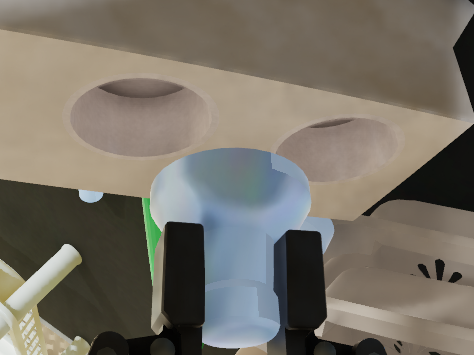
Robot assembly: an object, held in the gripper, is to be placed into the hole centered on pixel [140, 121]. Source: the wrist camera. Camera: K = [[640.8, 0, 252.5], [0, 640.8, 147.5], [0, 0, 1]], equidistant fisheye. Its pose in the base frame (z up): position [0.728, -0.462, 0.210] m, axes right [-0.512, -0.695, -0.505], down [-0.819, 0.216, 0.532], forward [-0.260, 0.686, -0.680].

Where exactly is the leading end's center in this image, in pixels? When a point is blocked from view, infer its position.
(230, 194)
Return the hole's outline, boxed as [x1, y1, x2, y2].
[70, 78, 211, 156]
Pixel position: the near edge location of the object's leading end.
(233, 147)
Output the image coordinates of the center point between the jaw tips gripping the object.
(235, 239)
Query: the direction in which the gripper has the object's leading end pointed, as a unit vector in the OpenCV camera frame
[-0.06, -0.81, 0.59]
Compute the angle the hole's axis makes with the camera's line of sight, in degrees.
57°
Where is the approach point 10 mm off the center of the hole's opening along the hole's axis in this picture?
(140, 155)
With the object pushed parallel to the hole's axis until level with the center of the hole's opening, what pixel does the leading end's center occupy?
(222, 98)
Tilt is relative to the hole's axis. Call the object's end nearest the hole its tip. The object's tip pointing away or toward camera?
away
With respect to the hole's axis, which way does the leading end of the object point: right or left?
Right
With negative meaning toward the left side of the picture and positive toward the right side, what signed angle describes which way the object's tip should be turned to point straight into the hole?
-2°
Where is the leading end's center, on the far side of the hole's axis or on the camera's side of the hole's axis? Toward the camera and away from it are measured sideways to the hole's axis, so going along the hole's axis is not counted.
Camera's side
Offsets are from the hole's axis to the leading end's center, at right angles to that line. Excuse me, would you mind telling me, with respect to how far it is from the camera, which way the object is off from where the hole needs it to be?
Too near the camera
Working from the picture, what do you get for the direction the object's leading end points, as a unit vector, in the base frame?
[0.54, 0.27, -0.80]
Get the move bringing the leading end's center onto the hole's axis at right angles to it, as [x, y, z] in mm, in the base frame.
[5.2, 19.2, 9.8]
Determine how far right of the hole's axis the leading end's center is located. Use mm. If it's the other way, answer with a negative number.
20.4
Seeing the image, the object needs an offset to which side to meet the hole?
The left
